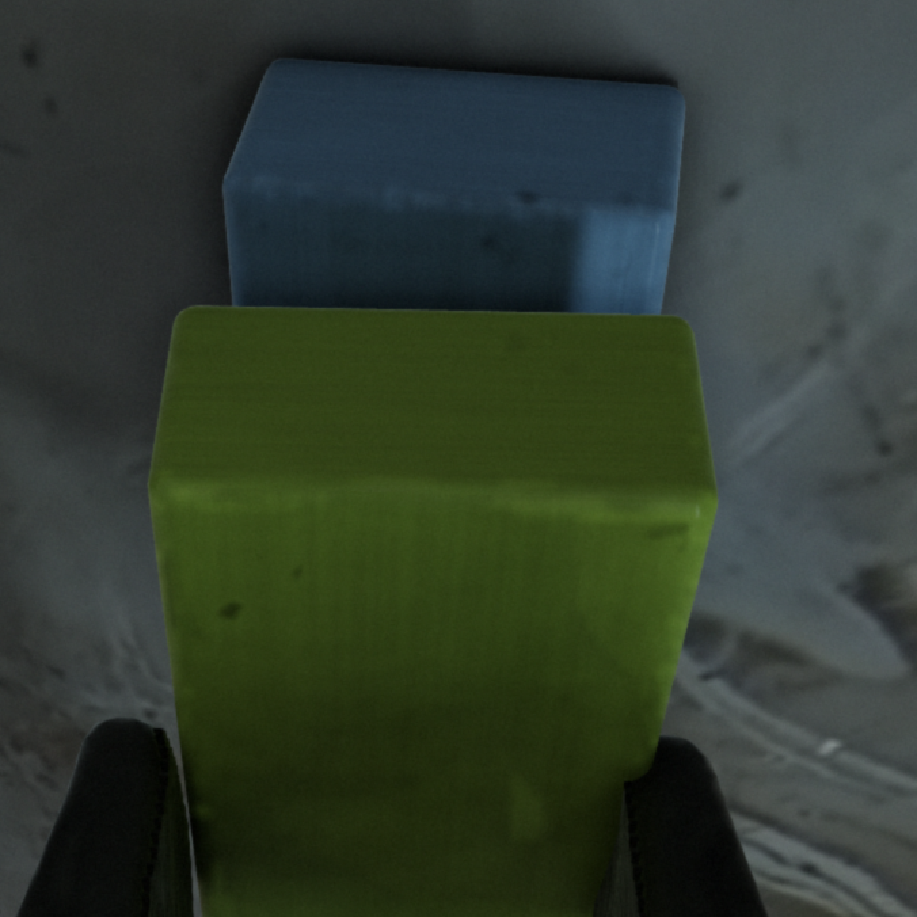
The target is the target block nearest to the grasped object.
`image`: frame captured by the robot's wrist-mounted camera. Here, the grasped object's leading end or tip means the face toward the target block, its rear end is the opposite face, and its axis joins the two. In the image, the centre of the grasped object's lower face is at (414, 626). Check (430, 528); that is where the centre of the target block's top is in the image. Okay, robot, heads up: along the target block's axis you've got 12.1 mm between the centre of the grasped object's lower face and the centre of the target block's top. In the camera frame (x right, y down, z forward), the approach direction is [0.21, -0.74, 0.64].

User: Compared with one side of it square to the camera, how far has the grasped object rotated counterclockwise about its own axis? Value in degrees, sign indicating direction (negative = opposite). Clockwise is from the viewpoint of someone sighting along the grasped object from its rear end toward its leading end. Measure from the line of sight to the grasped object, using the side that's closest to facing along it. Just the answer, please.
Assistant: -1
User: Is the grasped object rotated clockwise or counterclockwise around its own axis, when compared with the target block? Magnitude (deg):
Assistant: 1° clockwise
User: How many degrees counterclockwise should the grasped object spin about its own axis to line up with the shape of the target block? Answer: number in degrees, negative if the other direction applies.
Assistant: +1
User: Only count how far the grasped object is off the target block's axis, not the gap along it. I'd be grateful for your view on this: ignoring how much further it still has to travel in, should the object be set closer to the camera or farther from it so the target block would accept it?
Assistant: farther
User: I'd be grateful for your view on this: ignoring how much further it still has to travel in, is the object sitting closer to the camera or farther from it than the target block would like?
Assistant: closer
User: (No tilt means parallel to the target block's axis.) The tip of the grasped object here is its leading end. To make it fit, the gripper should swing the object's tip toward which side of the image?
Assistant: Right
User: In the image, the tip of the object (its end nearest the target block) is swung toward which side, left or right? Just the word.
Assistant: left
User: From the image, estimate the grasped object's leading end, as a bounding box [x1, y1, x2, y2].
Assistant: [173, 294, 696, 855]
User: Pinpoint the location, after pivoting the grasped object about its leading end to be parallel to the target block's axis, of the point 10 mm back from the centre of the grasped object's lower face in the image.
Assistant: (391, 740)
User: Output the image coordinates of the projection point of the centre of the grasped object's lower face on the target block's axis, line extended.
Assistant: (405, 650)
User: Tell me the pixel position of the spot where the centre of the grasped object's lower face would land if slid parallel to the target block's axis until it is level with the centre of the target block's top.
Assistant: (439, 504)
